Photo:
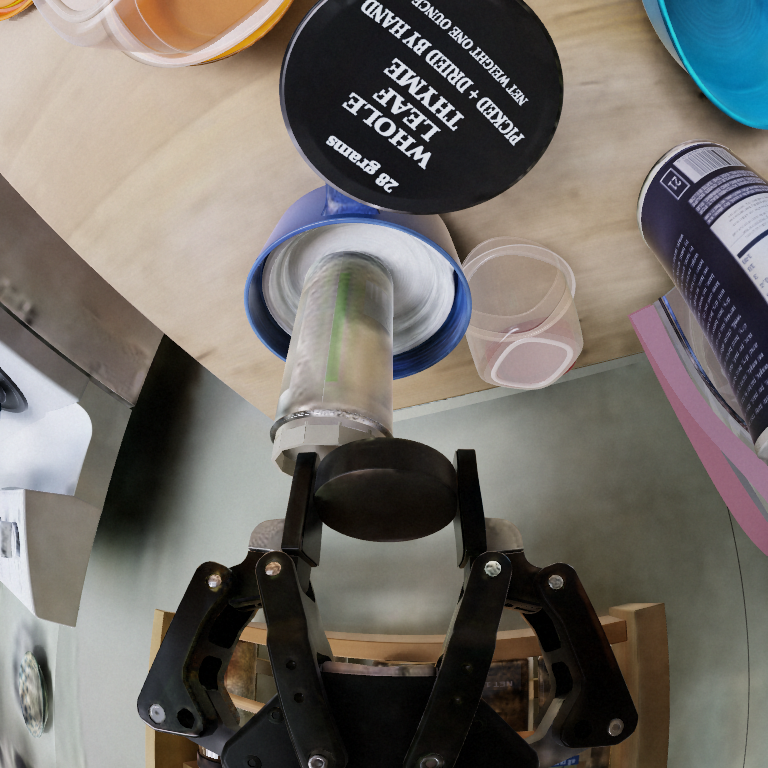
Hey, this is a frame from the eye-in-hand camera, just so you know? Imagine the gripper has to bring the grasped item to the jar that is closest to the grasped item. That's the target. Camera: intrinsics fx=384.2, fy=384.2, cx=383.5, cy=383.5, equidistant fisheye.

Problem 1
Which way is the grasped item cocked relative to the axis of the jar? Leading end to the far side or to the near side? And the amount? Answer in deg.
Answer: Far side, 14 deg

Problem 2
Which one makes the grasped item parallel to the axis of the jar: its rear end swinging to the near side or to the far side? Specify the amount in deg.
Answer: Far side, 14 deg

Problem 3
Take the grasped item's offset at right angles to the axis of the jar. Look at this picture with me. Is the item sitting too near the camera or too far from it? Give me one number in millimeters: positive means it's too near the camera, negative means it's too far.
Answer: +5 mm

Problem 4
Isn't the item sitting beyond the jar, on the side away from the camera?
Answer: No

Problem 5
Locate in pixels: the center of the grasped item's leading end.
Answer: (386, 482)

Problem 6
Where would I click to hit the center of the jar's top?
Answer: (329, 468)

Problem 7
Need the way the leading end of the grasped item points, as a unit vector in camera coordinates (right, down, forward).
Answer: [0.02, -0.65, 0.76]

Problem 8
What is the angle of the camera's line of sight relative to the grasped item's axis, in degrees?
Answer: 56 deg

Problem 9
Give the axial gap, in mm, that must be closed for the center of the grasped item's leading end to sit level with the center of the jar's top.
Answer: 6 mm

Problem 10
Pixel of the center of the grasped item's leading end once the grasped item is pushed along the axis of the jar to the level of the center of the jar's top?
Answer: (386, 466)
